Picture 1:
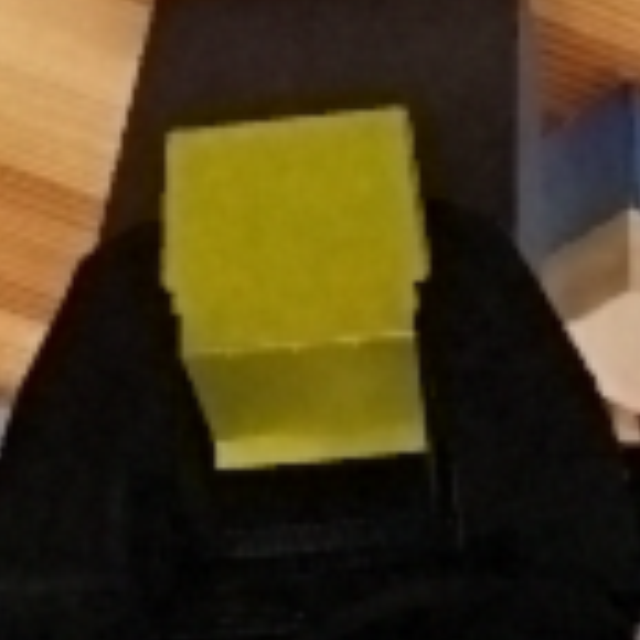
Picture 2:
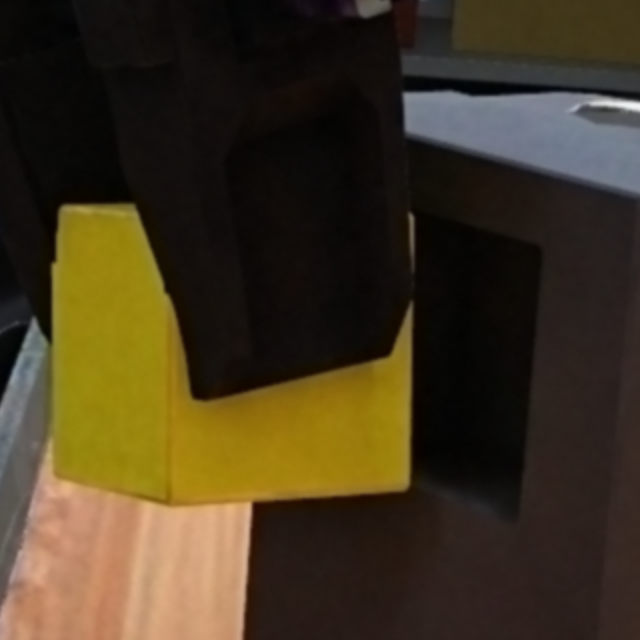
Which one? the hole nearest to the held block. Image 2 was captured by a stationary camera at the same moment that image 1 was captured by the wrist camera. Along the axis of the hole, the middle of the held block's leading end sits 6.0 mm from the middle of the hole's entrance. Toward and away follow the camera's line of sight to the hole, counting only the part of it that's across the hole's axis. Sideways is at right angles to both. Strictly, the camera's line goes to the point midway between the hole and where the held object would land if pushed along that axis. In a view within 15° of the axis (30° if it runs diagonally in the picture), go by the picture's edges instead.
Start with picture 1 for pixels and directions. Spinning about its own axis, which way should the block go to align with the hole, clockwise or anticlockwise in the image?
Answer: It should go clockwise.
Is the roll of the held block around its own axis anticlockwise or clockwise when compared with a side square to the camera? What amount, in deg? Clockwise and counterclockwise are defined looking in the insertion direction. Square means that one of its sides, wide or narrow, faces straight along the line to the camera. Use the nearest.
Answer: Clockwise, 7.8°
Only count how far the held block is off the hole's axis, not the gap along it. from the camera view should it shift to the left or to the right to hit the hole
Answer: to the left
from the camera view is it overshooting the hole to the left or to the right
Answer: to the right
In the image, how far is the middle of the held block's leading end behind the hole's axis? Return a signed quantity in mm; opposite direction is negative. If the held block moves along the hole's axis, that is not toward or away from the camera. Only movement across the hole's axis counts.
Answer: -4.9
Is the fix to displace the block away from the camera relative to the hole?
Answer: Yes
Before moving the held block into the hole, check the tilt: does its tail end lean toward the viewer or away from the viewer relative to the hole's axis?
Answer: Toward
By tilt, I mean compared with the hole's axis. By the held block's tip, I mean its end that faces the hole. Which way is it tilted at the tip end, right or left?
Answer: left
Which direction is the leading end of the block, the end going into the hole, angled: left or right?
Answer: left
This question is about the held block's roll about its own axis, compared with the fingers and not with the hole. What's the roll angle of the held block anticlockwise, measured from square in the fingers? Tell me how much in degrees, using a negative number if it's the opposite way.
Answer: -0.7
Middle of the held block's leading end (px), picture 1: (321, 353)
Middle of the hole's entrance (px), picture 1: (264, 376)
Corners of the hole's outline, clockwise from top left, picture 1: (177, 281), (382, 271), (363, 481), (139, 481)
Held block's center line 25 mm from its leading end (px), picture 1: (297, 245)
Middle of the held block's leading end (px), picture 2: (346, 341)
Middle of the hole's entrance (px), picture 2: (442, 357)
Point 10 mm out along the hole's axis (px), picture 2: (370, 365)
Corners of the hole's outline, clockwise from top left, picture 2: (369, 195), (542, 246), (518, 527), (348, 461)
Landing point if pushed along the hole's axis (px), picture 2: (388, 337)
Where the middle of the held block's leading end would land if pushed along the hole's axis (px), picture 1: (333, 376)
